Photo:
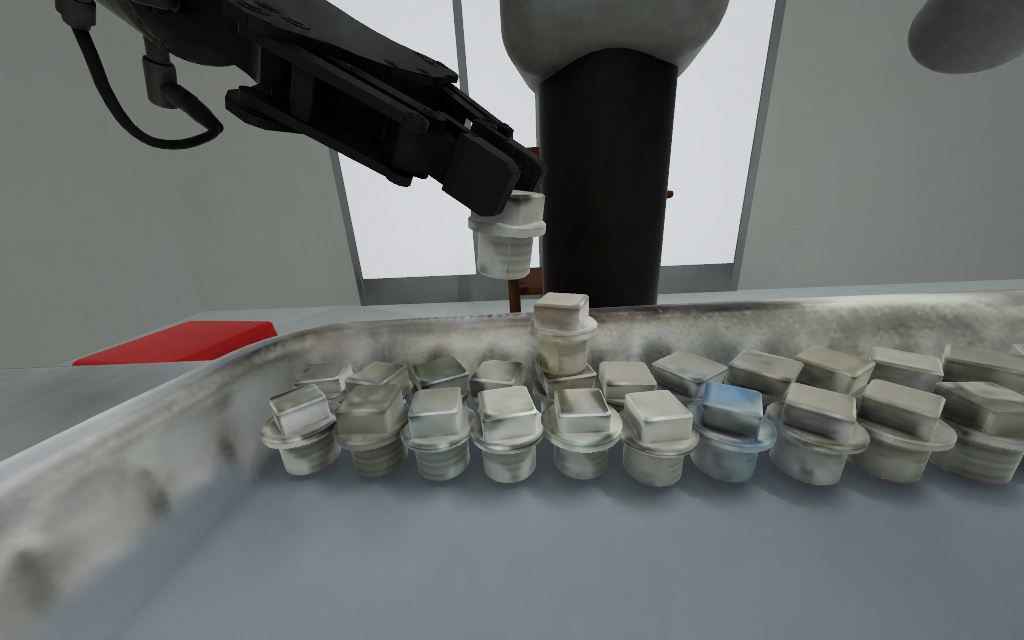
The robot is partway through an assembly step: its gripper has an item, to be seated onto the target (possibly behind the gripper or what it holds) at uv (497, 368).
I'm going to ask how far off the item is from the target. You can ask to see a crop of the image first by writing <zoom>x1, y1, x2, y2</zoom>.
<zoom>400, 90, 710, 400</zoom>
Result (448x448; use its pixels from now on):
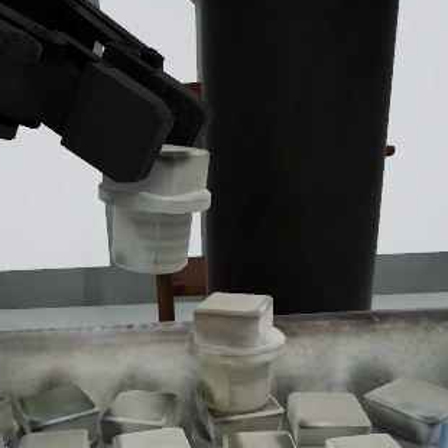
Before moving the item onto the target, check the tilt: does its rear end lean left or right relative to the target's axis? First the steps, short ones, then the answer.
Bottom at (149, 262)
20 mm back along its center line: (155, 183)
If it were straight, that would be at (144, 182)
The difference has a component of 10.8 px right
At about 4.1 px/mm, that's 10.8 / 4.1 = 2.6 mm
Its rear end leans asin(2.6 / 20) = 7° that way, so its bottom points left
Answer: Right
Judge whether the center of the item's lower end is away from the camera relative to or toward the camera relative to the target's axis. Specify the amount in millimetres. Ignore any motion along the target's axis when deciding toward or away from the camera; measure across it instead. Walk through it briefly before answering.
Bottom at (149, 262), target at (141, 403)
Gap along the axis ≈ 40.4 mm
Pushed straight on, it lands at (157, 402)
Its miss has a component of 0.5 px toward the camera
Scale that way ≈ 1.63 px/mm
Offset = 0.5 / 1.63 = 0.3 mm
Answer: 0.3 mm toward
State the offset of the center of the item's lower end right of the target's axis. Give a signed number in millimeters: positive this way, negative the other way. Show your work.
Bottom at (149, 262), target at (141, 403)
Gap along the axis ≈ 40.4 mm
Pushed straight on, it lands at (157, 402)
Its miss has a component of 16.6 px right
Scale that way ≈ 3.5 px/mm
Offset = 16.6 / 3.5 = 4.7 mm
Answer: 4.7
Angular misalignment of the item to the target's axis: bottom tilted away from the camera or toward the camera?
Away
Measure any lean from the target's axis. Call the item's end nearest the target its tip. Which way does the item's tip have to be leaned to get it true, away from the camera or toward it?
Toward
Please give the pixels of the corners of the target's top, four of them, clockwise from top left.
(123, 386), (180, 391), (162, 422), (98, 415)
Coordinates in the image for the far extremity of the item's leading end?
(148, 252)
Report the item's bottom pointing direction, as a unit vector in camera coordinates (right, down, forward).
[-0.08, 0.90, 0.42]
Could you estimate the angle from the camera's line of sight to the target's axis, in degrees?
63
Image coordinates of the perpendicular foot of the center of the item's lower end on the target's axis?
(130, 263)
